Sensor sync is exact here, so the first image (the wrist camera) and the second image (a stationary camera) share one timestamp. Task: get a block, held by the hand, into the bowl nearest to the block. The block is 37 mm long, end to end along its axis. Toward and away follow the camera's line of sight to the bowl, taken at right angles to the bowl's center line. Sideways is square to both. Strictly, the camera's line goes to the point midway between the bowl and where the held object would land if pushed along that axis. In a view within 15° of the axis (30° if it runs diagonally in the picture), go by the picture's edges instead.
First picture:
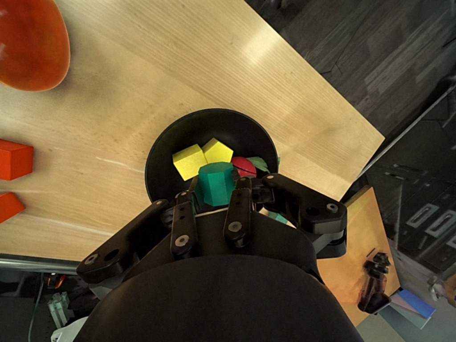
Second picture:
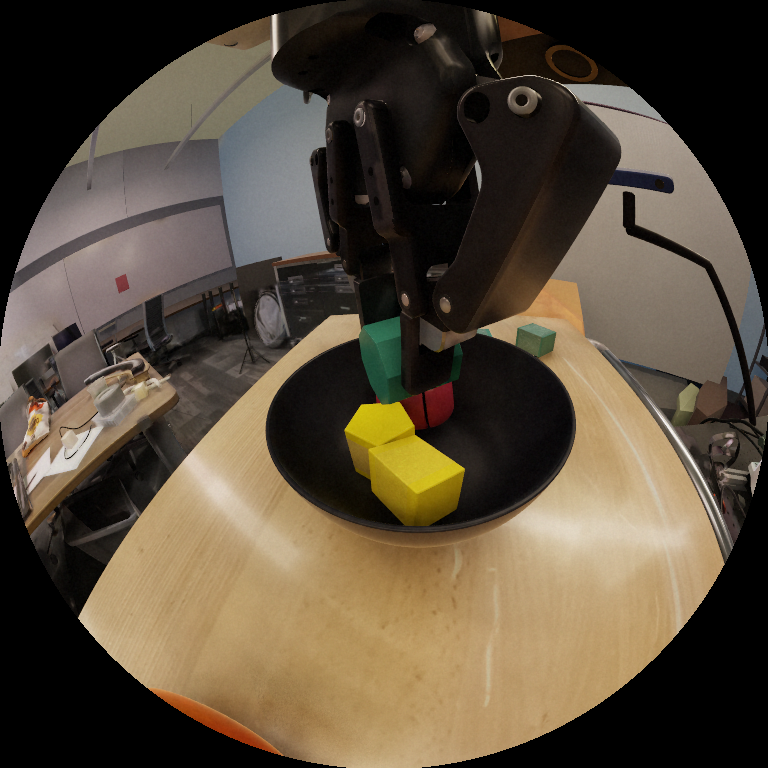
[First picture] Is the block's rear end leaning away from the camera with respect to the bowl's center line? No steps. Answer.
No

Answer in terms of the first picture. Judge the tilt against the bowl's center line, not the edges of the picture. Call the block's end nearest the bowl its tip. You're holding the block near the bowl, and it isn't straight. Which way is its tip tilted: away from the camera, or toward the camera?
away
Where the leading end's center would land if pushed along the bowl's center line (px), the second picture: (408, 390)
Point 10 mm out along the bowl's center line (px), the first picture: (220, 183)
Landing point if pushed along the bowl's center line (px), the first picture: (217, 175)
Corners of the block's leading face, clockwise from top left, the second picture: (369, 384), (429, 364), (447, 383), (382, 407)
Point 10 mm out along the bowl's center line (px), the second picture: (419, 370)
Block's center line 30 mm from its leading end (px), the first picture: (218, 186)
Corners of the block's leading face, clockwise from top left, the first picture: (208, 163), (223, 161), (227, 188), (213, 190)
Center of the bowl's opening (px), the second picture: (419, 386)
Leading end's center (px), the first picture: (218, 176)
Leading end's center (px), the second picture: (408, 383)

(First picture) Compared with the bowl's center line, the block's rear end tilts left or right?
Left

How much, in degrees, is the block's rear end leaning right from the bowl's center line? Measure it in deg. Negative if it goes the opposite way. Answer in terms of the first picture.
-10
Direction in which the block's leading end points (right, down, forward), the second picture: [0.07, 0.72, 0.69]

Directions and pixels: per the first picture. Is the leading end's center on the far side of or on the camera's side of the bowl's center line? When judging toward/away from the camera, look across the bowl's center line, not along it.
Camera's side

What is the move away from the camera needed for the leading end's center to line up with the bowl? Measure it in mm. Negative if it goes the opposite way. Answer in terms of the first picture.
+7.0
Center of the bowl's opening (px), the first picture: (218, 179)
